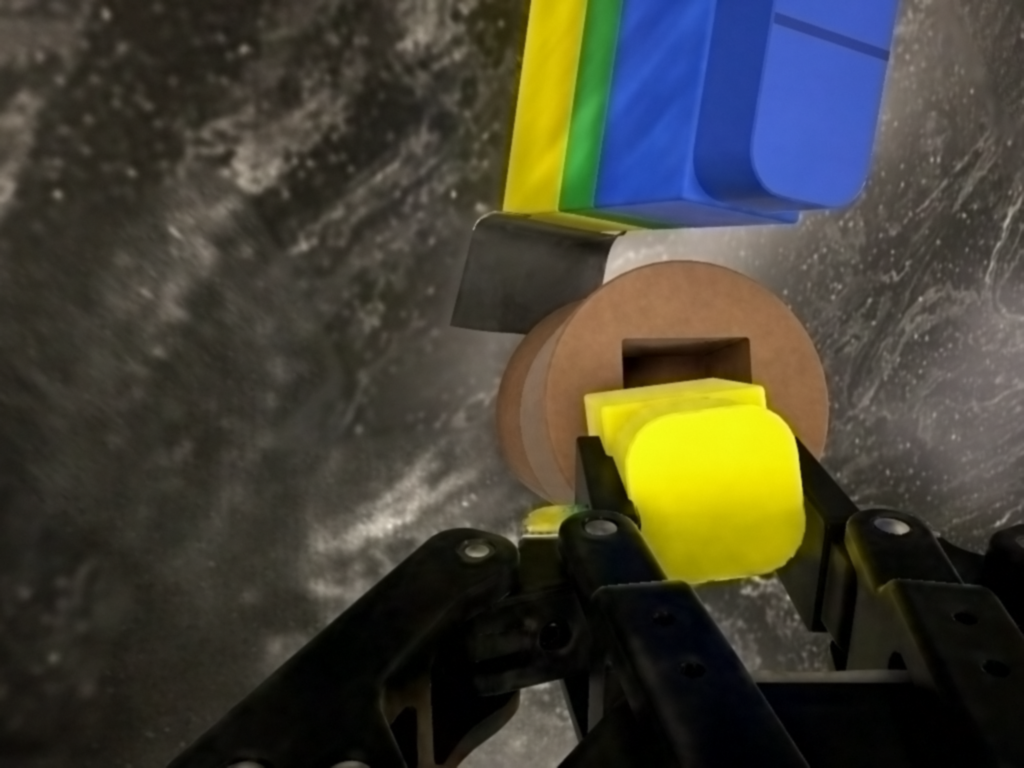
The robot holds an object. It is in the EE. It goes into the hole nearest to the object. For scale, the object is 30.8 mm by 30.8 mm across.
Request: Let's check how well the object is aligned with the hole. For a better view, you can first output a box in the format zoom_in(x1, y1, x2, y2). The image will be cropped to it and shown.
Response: zoom_in(440, 290, 820, 670)
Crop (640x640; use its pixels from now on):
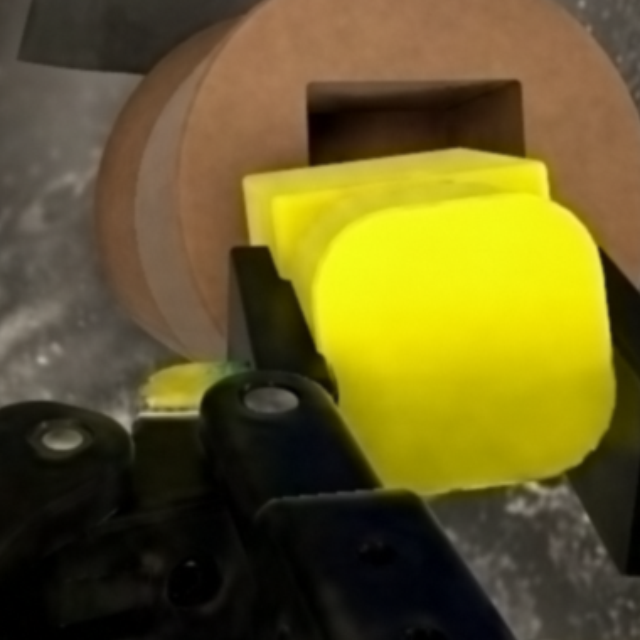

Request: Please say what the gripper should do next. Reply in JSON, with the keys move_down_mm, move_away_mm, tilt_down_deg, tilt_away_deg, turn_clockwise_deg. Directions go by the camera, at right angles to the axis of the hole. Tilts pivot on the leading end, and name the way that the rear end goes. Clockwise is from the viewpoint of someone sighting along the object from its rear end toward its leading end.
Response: {"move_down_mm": -9.8, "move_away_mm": 11.3, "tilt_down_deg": -8, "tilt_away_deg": 8, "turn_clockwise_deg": 6}

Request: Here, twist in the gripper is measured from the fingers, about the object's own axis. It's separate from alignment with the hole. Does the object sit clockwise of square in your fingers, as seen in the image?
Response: No

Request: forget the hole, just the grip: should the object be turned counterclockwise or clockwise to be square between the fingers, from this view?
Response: clockwise

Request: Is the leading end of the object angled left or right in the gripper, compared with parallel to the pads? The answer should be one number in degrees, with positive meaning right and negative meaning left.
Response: -0.2
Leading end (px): (366, 272)
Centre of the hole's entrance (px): (419, 191)
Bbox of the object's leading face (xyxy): [241, 146, 491, 396]
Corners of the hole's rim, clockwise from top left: (305, 81), (521, 79), (533, 300), (314, 306)
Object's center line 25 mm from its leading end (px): (402, 299)
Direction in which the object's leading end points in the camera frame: [0.00, -0.05, 1.00]
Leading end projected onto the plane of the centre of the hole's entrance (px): (357, 273)
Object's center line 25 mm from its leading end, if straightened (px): (424, 267)
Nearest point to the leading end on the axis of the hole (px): (431, 188)
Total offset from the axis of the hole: 15.0 mm
